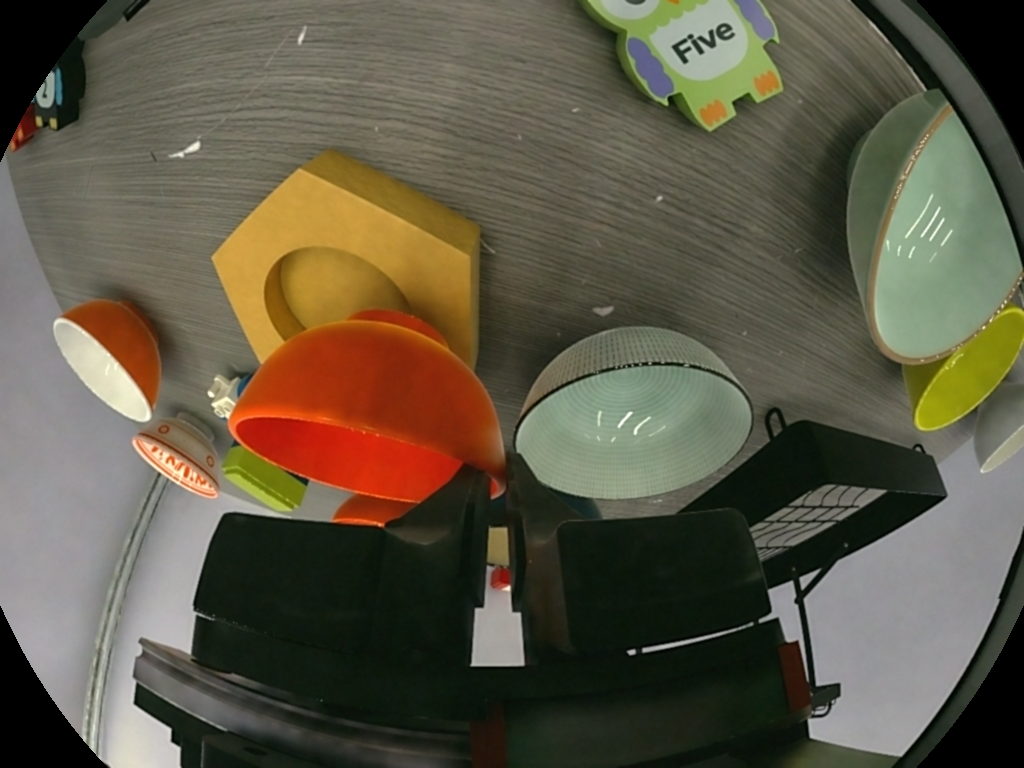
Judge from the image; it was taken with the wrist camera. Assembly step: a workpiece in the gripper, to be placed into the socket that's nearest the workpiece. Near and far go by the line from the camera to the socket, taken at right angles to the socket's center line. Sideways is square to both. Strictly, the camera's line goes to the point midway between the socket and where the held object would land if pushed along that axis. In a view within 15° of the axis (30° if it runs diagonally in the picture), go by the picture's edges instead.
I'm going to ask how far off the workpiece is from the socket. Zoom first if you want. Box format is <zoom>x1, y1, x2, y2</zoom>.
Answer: <zoom>220, 100, 750, 630</zoom>
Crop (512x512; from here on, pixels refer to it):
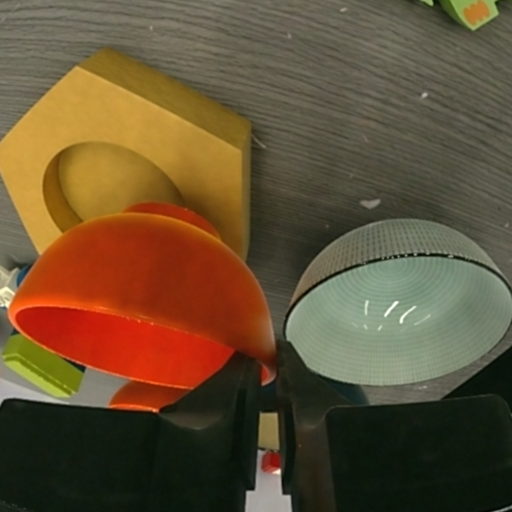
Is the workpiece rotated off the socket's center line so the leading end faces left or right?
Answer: left
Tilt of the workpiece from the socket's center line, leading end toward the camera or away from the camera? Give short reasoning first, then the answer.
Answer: If it were straight, the workpiece would be seen about 48° from end-on
It's seen about 59° from end-on
Its back end leans 59 - 48 = 11° away from the camera, so its leading end points toward the camera
=> toward
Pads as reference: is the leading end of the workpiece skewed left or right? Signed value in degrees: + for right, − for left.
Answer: +5
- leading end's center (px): (167, 235)
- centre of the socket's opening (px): (112, 213)
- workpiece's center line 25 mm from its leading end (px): (155, 283)
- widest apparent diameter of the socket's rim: 160 px
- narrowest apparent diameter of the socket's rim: 112 px
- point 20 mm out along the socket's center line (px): (95, 242)
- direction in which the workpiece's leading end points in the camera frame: [0.07, -0.88, 0.47]
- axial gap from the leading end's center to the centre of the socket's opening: 5.4 mm
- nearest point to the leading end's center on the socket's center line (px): (107, 220)
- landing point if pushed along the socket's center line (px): (171, 227)
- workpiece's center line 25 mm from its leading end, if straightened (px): (151, 276)
